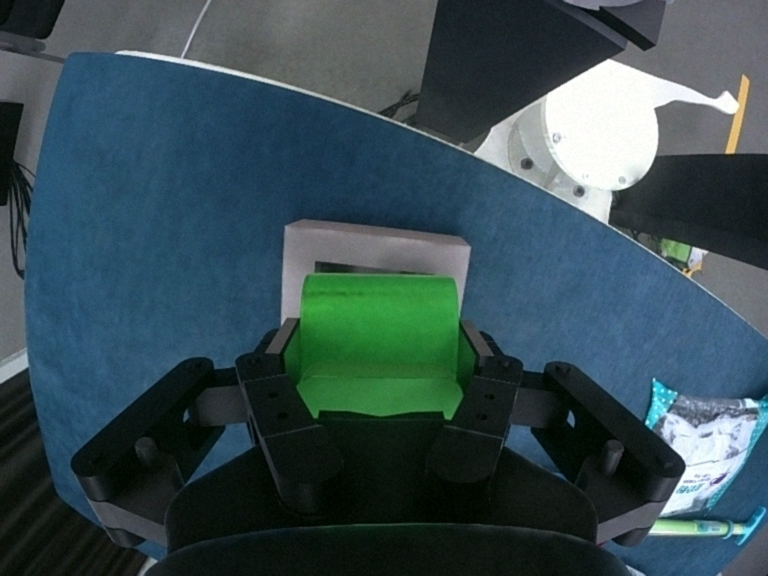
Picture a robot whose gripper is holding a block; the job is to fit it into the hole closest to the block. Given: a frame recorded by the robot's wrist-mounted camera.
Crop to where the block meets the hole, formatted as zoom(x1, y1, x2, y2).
zoom(240, 180, 530, 470)
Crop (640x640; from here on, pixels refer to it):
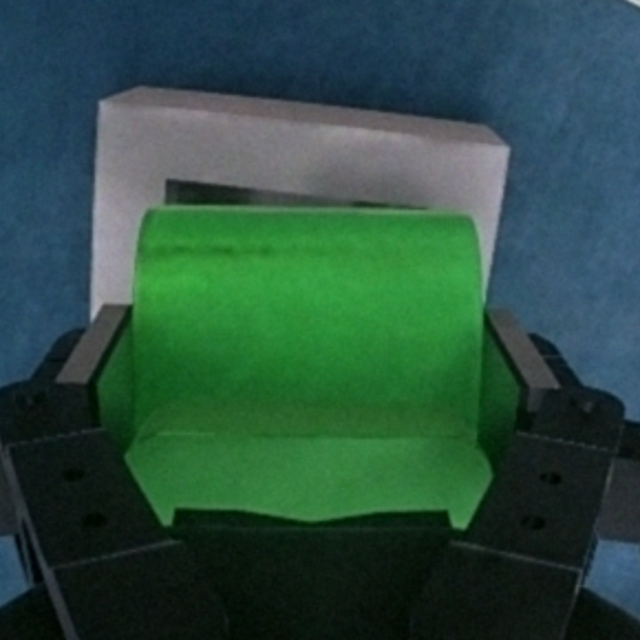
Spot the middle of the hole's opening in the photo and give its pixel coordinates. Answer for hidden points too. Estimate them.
(285, 319)
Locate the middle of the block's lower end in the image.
(305, 349)
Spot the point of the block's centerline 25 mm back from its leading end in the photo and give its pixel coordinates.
(306, 378)
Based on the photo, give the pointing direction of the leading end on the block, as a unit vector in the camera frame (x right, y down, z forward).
[-0.02, -0.08, 1.00]
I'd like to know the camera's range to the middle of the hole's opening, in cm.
20.7 cm
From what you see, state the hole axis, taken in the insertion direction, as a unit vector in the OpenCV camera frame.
[0.05, -0.27, 0.96]
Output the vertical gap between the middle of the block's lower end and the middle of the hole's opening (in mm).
26.4
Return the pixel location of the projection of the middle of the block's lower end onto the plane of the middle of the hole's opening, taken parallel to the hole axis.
(311, 307)
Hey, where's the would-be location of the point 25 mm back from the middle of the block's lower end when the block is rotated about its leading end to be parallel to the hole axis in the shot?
(297, 401)
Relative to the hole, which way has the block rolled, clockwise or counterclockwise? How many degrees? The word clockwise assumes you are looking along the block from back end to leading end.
5 degrees counterclockwise
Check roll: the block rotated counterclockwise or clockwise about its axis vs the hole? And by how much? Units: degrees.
5 degrees counterclockwise
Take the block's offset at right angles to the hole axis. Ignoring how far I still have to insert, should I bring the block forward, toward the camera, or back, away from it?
I should bring it back.
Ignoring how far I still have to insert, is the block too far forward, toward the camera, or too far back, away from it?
It's too far forward.
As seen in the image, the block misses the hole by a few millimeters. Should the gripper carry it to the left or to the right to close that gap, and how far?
To the left, 5.9 mm
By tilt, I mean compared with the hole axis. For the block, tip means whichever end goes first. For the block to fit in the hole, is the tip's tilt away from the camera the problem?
Yes
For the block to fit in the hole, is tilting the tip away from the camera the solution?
No
